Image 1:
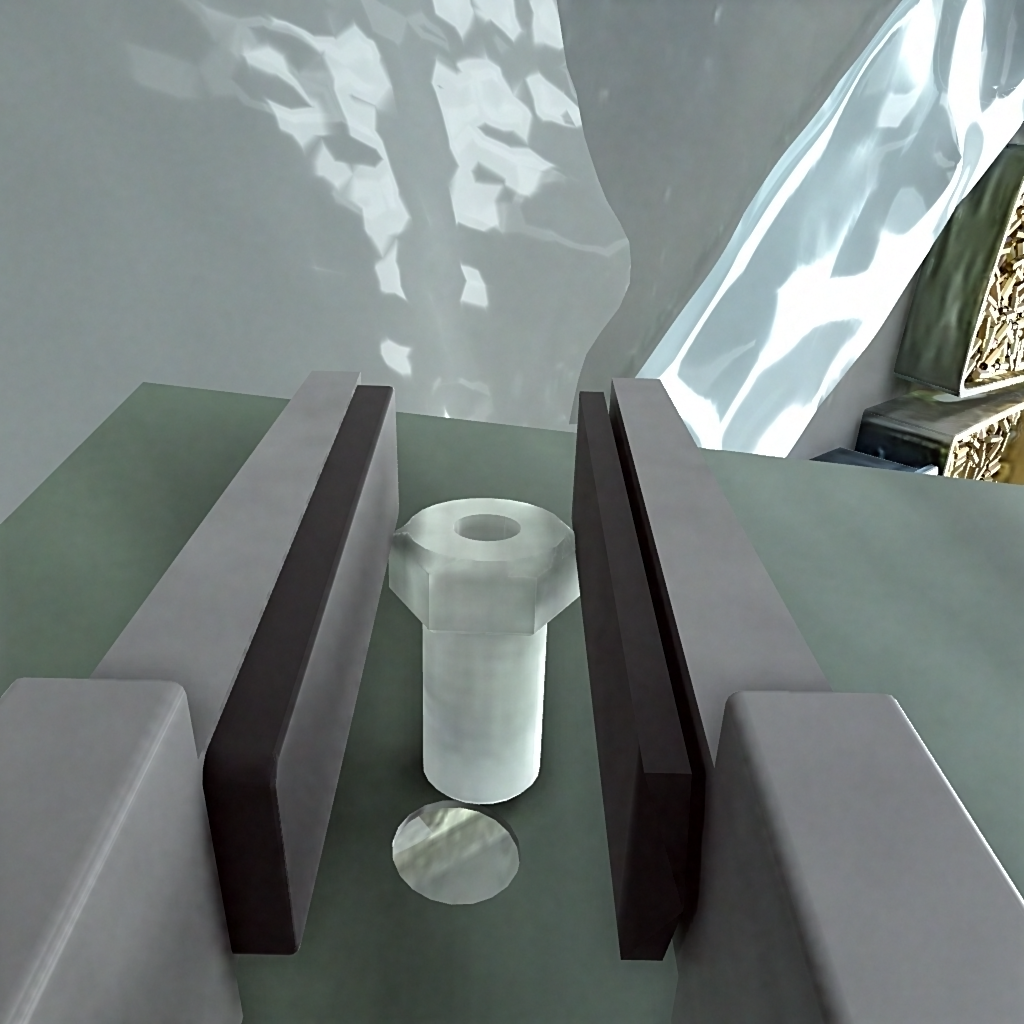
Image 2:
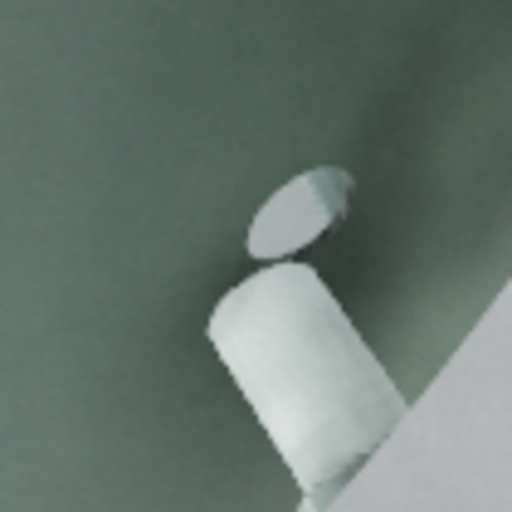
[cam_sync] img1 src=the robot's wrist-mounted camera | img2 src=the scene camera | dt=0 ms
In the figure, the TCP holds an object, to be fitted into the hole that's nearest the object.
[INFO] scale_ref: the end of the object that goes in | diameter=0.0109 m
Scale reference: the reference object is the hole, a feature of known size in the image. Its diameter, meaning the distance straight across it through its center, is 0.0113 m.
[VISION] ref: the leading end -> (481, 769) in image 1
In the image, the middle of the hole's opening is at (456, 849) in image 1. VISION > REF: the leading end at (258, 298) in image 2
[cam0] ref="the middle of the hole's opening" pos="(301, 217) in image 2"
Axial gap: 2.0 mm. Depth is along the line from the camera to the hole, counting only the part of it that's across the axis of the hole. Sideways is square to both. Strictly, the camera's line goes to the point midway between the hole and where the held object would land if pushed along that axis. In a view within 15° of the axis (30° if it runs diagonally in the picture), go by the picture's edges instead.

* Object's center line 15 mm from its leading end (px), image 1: (484, 630)
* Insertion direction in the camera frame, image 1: [-0.12, 0.86, 0.49]
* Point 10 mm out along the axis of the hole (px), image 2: (365, 293)
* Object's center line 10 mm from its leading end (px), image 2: (315, 386)
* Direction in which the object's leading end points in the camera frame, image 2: [-0.41, -0.66, 0.63]
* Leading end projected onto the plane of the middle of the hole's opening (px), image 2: (247, 283)
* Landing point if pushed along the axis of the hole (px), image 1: (479, 784)
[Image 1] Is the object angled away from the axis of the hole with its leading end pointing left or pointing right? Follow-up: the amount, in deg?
5.2° right
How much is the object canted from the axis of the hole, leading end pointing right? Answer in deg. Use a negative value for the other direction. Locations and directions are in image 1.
5.2
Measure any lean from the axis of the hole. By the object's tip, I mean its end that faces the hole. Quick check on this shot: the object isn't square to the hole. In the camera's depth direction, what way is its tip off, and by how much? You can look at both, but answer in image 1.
Toward the camera, 7.1°
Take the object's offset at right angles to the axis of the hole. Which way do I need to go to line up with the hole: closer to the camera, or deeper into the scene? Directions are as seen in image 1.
Closer to the camera.
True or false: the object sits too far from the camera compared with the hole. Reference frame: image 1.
True
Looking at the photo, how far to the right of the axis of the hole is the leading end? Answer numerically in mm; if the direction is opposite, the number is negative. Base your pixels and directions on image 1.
1.3
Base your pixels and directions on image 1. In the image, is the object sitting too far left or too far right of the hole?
Right
